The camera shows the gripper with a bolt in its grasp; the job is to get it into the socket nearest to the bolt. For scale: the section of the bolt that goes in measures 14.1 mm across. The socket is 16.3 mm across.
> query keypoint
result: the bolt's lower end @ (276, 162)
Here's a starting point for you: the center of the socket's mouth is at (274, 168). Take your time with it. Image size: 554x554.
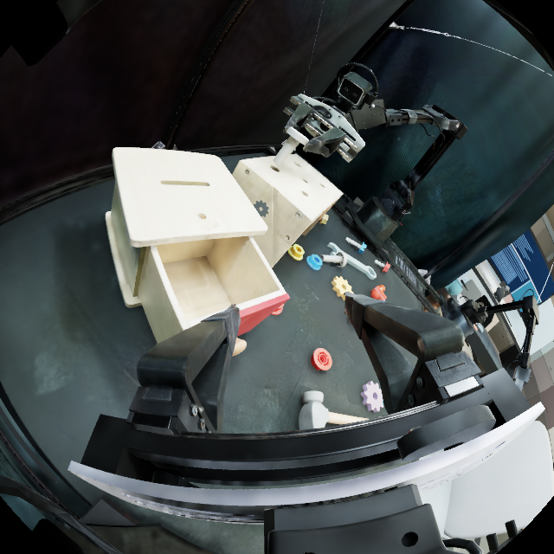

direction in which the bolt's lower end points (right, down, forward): [-0.58, 0.62, 0.53]
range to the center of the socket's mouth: 37.4 cm
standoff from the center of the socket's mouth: 10.3 mm
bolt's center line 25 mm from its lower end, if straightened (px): (286, 149)
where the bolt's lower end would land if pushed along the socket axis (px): (273, 168)

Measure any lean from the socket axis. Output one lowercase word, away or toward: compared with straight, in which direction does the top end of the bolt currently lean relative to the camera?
away

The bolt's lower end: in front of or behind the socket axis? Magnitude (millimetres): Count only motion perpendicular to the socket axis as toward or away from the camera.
Can't tell exactly from this view: somewhere between 12.0 mm in front and 7.0 mm behind. I'd look again from closer, or from another side.

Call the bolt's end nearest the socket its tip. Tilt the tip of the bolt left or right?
Right

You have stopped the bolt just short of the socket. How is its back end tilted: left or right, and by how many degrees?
Right, 2.5°
